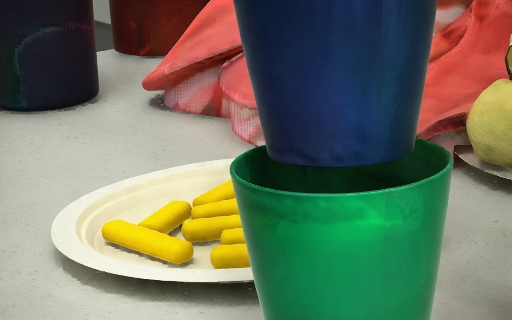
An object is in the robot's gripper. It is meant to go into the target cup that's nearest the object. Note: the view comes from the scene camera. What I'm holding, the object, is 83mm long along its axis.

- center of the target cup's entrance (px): (341, 161)
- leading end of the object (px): (340, 151)
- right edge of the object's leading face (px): (414, 149)
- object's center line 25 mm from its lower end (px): (338, 81)
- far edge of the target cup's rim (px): (339, 133)
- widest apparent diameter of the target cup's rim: 215 px
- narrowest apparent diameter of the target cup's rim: 59 px
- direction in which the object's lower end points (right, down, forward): [0.04, 0.97, 0.22]
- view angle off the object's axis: 78 degrees
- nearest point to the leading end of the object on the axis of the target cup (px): (340, 151)
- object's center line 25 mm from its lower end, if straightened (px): (337, 82)
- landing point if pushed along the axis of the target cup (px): (341, 161)

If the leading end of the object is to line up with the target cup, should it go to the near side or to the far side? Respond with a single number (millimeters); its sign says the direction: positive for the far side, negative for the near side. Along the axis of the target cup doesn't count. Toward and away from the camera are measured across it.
0

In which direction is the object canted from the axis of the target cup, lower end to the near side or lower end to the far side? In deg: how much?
3 degrees to the near side

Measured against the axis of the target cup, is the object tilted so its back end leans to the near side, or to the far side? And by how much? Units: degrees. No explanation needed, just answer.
3 degrees to the far side

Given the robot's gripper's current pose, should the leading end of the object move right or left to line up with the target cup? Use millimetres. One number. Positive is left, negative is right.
0
